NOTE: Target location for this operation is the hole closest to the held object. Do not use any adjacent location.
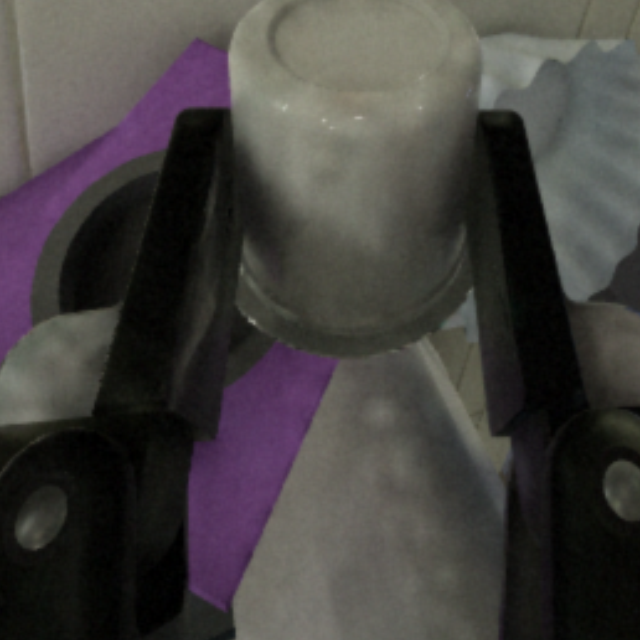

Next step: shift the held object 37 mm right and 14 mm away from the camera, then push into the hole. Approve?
No. That move goes the wrong way. Swing the held object's rear end 16 degrees towards the camera, pivoting on its leading end. Shift the held object 37 mm left and 14 mm away from the camera. Then guide it straight in.
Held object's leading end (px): (353, 224)
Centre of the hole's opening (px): (175, 261)
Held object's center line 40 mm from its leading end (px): (358, 59)
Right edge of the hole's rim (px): (280, 234)
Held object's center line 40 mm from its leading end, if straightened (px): (379, 118)
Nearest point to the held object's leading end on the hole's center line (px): (140, 198)
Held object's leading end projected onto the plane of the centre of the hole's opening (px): (339, 279)
